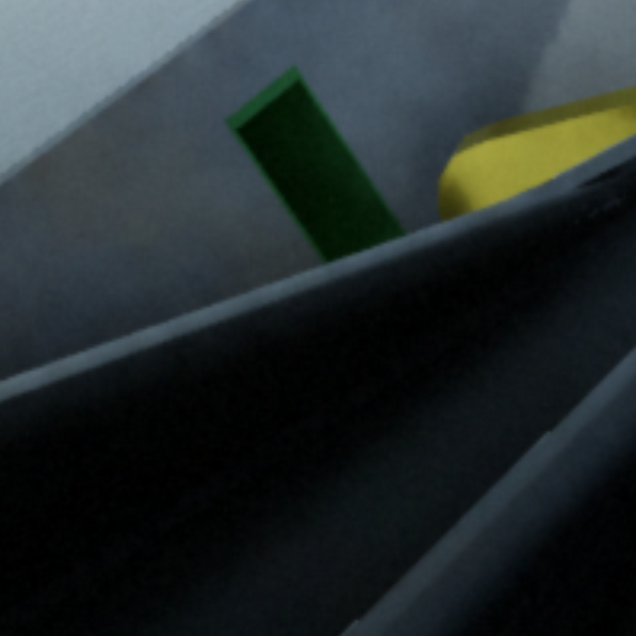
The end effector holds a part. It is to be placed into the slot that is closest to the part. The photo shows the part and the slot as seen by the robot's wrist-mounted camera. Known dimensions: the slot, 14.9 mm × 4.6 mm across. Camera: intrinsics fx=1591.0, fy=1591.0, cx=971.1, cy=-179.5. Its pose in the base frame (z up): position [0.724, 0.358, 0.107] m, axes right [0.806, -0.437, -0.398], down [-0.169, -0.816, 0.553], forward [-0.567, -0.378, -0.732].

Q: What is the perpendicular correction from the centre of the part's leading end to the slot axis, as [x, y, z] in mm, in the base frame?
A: [0.0, 4.7, 2.7]

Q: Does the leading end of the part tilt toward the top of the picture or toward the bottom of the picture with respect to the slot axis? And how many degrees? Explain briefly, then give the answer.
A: Leading end at (455, 231)
10 mm back along its center line: (610, 195)
If it were straight, that would be at (569, 227)
The difference has a component of 30.3 px toward the top of the picture
At about 18.43 px/mm, that's 30.3 / 18.43 = 1.6 mm
Its back end leans asin(1.6 / 10) = 9° that way, so its leading end points toward the bottom of the picture
So: Down, 9°

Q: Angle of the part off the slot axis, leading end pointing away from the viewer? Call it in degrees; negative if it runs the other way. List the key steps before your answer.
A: Leading end at (455, 231)
10 mm back along its center line: (610, 195)
If it were straight, that would be at (569, 227)
The difference has a component of 50.6 px away from the viewer
At about 13.98 px/mm, that's 50.6 / 13.98 = 3.6 mm
Its back end leans asin(3.6 / 10) = 21° that way, so its leading end points toward the viewer
So: -21

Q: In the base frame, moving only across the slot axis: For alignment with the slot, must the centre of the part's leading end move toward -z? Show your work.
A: Move toward the bottom of the picture ≈ -1.6 mm, along [0.00, -0.73, 0.69]
Move away from the viewer ≈ -5.2 mm, along [0.00, -0.69, -0.73]
z: -1.6 × 0.69 + -5.2 × -0.73 = 2.7 mm
So: No

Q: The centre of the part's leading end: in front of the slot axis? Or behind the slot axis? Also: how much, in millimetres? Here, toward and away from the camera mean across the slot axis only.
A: Behind, 5.2 mm

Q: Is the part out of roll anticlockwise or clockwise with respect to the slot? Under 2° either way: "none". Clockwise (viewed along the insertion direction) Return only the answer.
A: Anticlockwise

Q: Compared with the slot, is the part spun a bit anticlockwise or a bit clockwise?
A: anticlockwise

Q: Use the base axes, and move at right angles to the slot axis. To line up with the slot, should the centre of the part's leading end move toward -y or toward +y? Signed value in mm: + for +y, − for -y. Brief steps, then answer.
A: Move toward the bottom of the picture ≈ -1.6 mm, along [0.00, -0.73, 0.69]
Move away from the viewer ≈ -5.2 mm, along [0.00, -0.69, -0.73]
y: -1.6 × -0.73 + -5.2 × -0.69 = 4.8 mm
So: 4.8

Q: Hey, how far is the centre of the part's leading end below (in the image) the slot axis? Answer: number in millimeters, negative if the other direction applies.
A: 1.6

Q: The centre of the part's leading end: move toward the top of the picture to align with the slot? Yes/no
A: Yes

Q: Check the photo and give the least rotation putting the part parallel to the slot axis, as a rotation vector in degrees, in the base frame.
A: [0, -22, 8]
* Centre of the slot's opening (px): (339, 208)
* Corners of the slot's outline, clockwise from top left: (235, 129), (299, 78), (433, 279), (378, 335)
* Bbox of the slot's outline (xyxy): [235, 78, 433, 335]
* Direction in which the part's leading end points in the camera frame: [-0.95, 0.26, 0.20]
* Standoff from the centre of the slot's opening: 3.7 mm
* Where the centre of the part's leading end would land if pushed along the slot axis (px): (416, 232)
